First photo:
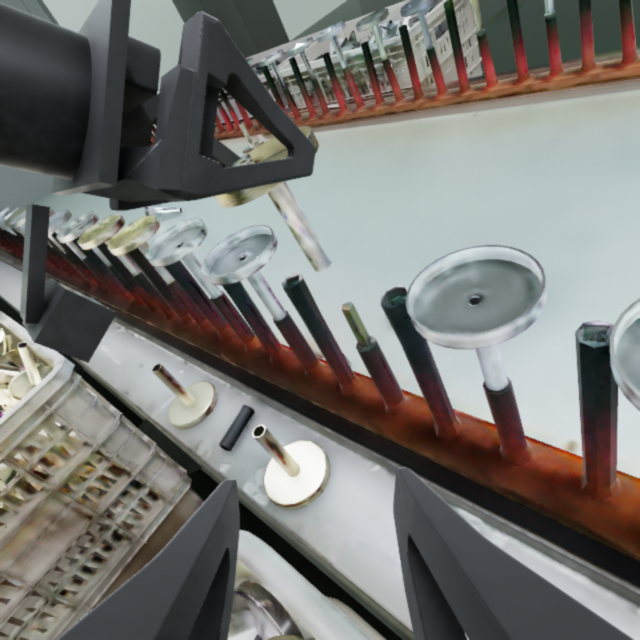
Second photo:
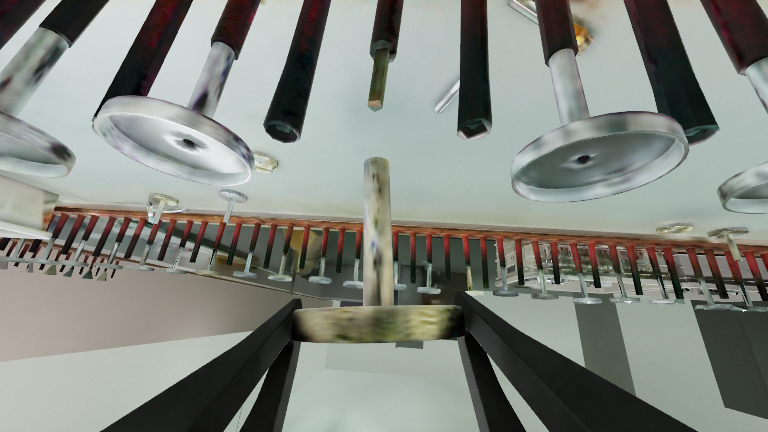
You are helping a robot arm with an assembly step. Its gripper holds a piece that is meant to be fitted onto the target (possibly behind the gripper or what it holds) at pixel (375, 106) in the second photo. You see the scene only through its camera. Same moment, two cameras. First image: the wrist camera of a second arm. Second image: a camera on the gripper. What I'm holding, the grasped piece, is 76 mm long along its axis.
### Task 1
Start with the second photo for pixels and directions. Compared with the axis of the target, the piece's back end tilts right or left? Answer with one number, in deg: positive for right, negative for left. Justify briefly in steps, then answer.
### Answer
Leading end at (376, 163)
50 mm back along its center line: (378, 266)
If it were straight, that would be at (367, 266)
The difference has a component of 10.8 px right
At about 2.37 px/mm, that's 10.8 / 2.37 = 4.6 mm
Its back end leans asin(4.6 / 50) = 5° that way, so its leading end points left
Answer: 5
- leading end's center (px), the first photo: (323, 265)
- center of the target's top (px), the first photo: (346, 305)
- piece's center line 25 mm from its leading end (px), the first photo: (304, 234)
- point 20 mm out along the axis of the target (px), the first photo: (335, 284)
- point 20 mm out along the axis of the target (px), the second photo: (372, 137)
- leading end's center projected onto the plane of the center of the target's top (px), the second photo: (381, 107)
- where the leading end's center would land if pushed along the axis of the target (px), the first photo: (343, 304)
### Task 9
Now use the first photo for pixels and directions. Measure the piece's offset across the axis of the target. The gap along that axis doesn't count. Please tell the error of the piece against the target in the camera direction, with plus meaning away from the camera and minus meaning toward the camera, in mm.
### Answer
+3.1 mm
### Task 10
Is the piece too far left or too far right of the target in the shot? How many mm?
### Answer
Left, 1.7 mm
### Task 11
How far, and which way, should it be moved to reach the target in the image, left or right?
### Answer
1.7 mm right
